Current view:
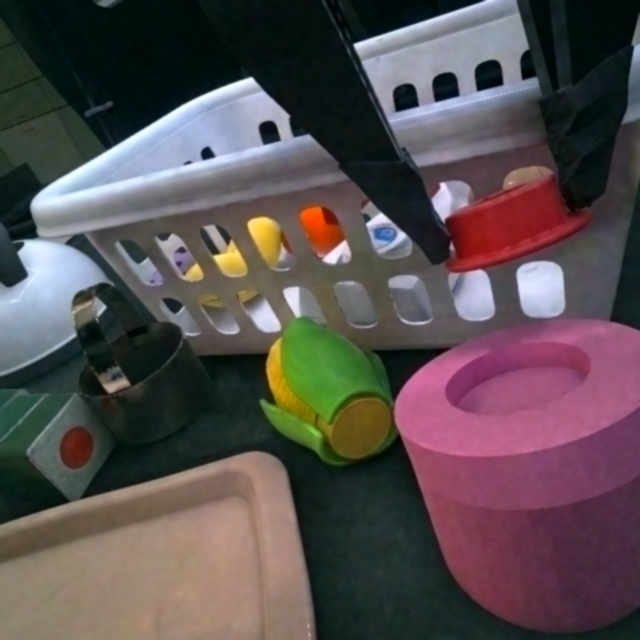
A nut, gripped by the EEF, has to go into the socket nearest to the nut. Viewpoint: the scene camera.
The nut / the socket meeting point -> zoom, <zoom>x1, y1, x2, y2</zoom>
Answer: <zoom>270, 120, 640, 490</zoom>
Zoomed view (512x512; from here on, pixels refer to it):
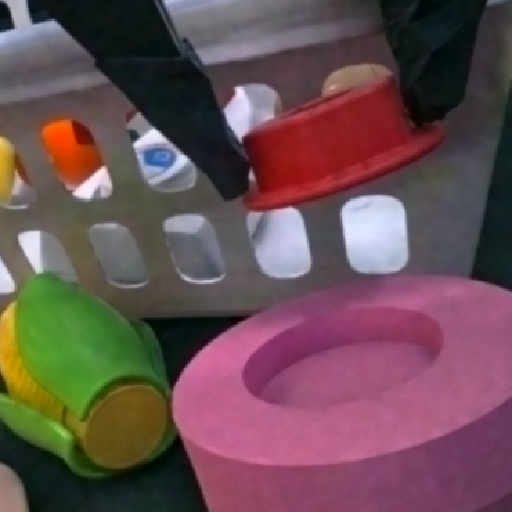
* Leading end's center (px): (339, 174)
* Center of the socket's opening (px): (337, 352)
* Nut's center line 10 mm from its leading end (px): (320, 120)
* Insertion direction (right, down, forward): [0.38, 0.89, 0.24]
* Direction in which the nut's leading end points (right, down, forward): [0.39, 0.91, 0.16]
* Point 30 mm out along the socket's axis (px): (287, 202)
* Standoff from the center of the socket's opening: 30.5 mm
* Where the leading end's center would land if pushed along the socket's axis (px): (386, 325)
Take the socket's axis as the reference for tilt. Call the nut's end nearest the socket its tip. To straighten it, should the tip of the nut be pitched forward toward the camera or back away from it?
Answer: The tip should be pitched back away from the camera.
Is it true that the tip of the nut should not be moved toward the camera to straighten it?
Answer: Yes
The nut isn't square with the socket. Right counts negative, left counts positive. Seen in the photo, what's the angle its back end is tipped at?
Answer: 2°
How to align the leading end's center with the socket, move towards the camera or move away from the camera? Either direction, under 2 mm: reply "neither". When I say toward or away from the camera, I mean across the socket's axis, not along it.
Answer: Towards
